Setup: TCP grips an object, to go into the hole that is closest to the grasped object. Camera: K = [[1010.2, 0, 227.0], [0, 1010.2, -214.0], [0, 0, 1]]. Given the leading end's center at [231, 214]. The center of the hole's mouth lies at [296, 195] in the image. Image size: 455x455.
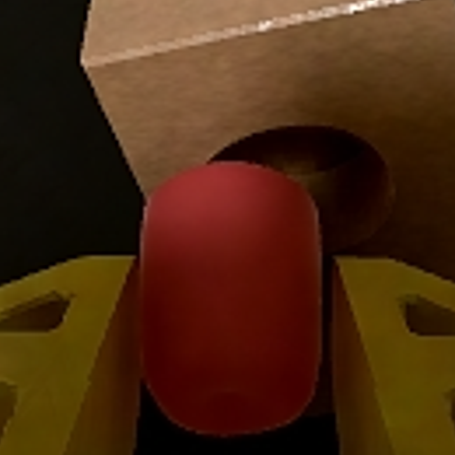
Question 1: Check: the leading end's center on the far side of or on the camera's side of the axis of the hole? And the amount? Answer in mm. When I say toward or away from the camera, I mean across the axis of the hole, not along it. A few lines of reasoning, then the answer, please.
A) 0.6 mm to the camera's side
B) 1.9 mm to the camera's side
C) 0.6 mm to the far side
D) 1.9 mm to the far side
Leading end at [231, 214], hole at [296, 195]
Gap along the axis ≈ 3.4 mm
Pushed straight in, it lands at [231, 183]
Its miss has a component of 13.6 px towards the camera
Scale that way ≈ 7.12 px/mm
Offset = 13.6 / 7.12 = 1.9 mm
Answer: B
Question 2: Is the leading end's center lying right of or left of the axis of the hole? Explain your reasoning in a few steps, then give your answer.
Leading end at [231, 214], hole at [296, 195]
Gap along the axis ≈ 3.4 mm
Pushed straight in, it lands at [231, 183]
Its miss has a component of 65.0 px left
Scale that way ≈ 10.41 px/mm
Offset = 65.0 / 10.41 = 6.2 mm
Answer: Left
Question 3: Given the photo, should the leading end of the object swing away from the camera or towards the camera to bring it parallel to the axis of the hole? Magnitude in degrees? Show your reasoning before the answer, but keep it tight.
If it were straight, the object would be seen about 52° from end-on
It's seen about 55° from end-on
Its tail end leans 55 - 52 = 3° away from the camera, so its leading end points towards the camera
Answer: Away, 3°
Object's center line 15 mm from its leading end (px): [229, 380]
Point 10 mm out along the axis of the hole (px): [303, 290]
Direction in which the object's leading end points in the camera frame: [0.01, -0.54, 0.84]
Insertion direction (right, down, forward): [0.00, -0.48, 0.88]
